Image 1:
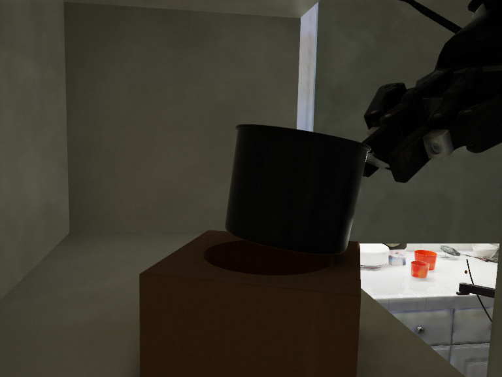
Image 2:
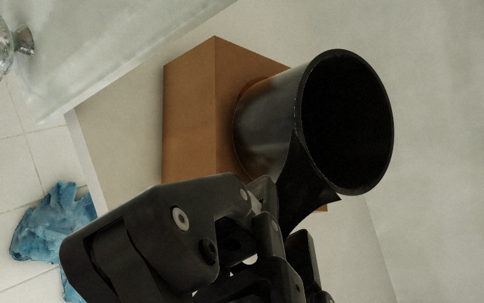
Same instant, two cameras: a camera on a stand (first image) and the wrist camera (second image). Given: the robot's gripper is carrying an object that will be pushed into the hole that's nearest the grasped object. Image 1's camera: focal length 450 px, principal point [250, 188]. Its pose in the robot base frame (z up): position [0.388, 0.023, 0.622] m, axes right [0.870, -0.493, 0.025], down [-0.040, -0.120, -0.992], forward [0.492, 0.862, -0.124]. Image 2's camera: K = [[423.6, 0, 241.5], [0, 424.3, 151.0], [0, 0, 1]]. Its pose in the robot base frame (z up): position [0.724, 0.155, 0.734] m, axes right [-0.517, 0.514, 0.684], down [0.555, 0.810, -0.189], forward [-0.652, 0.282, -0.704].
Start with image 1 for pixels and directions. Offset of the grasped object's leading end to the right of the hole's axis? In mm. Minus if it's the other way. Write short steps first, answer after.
Leading end at [284, 241], hole at [268, 254]
Gap along the axis ≈ 7.1 mm
Pushed straight in, it lands at [283, 253]
Its miss has a component of 15.7 px right
Scale that way ≈ 1.74 px/mm
Offset = 15.7 / 1.74 = 9.0 mm
Final answer: 9.0

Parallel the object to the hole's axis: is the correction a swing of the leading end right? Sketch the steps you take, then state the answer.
Leading end at [284, 241]
50 mm back along its center line: [299, 155]
If it were straight, that would be at [287, 154]
The difference has a component of 12.3 px right
At about 1.76 px/mm, that's 12.3 / 1.76 = 7.0 mm
Its rear end leans asin(7.0 / 50) = 8° that way, so its leading end points left
Final answer: yes

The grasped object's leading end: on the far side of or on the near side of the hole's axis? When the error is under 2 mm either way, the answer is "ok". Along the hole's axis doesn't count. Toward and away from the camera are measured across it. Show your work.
Image 1: leading end at [284, 241], hole at [268, 254]
Image 2: leading end at [275, 135], hole at [275, 130]
Let g be the gap along the axis, d the offset away from image 1's camera, and s the offset to the right in image 1
s ≈ 9.0 mm
In image 1 it looks 8.2 mm out along the axis: 0.96 g + 0.27 d = 8.2
In image 2 it looks 3.2 mm across the axis (down is positive): 0.98 d - 0.2 s = 3.2
Solving: g = 7.1 mm, d = 5.1 mm
Final answer: far side

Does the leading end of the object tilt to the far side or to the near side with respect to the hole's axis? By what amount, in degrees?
5° to the near side
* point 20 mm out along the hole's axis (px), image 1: [269, 220]
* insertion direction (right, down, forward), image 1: [-0.02, 0.99, 0.12]
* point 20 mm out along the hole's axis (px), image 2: [298, 123]
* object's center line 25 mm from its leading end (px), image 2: [302, 130]
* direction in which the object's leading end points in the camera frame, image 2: [-0.59, 0.09, 0.80]
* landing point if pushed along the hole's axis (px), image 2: [267, 137]

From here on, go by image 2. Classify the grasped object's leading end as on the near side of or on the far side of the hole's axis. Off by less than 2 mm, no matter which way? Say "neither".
near side

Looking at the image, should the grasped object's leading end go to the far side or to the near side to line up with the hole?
far side
